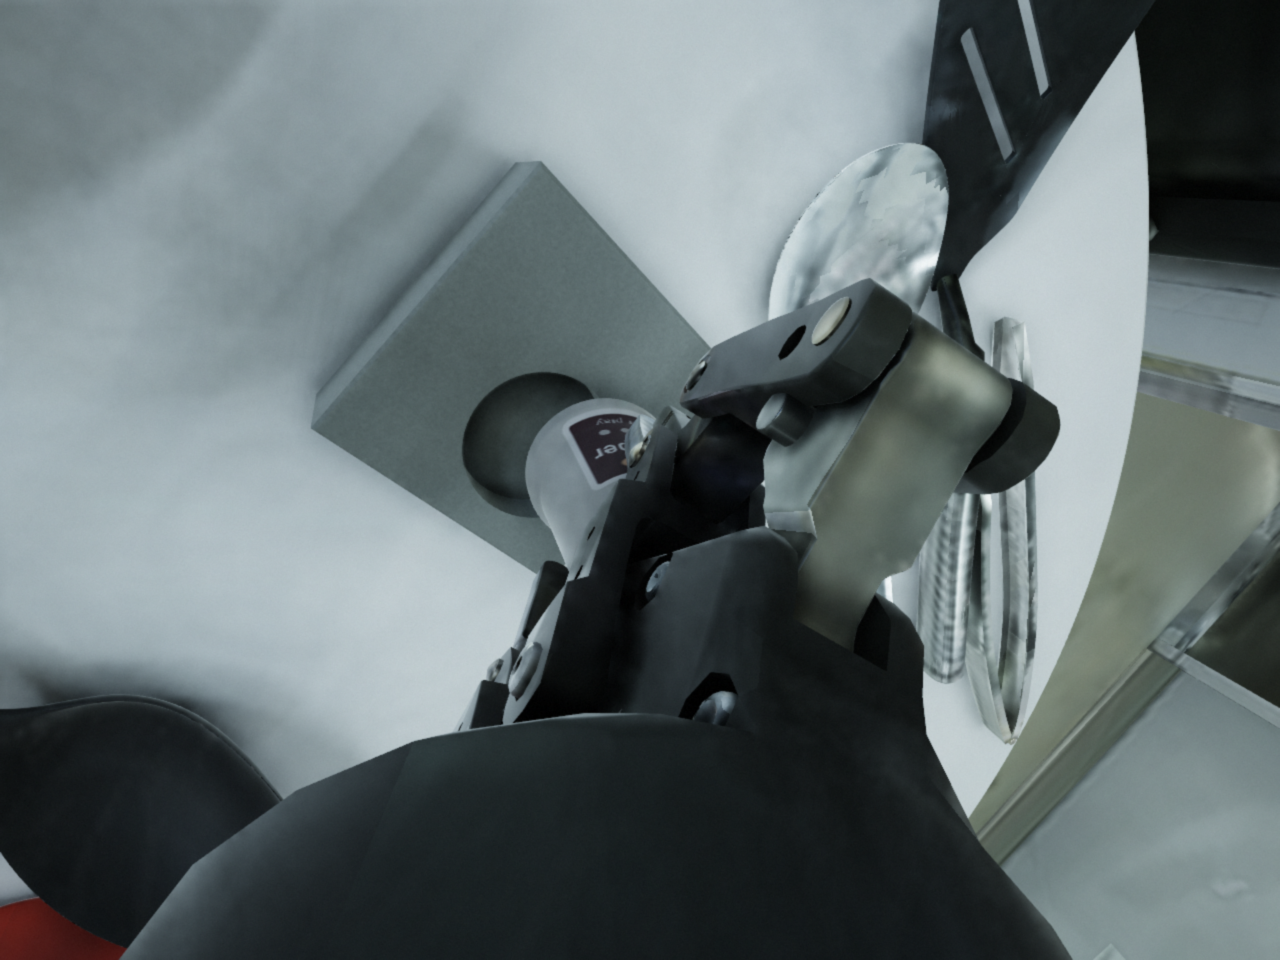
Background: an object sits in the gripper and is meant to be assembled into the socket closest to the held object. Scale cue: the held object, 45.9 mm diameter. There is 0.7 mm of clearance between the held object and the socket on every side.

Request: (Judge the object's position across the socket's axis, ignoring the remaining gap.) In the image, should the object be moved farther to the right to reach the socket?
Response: No
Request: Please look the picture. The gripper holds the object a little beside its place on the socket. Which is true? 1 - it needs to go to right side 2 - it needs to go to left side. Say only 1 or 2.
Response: 2
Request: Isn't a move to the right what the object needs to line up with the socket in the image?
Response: No
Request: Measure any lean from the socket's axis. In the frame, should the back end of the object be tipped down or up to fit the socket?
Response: up
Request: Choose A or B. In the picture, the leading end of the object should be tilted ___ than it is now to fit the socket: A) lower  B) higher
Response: A
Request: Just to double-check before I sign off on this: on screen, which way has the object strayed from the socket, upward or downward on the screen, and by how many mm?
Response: Downward, 5 mm
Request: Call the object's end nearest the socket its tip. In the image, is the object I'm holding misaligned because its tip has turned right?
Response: Yes
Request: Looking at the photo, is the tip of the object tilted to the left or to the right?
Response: To the right.
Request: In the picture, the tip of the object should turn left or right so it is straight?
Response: left
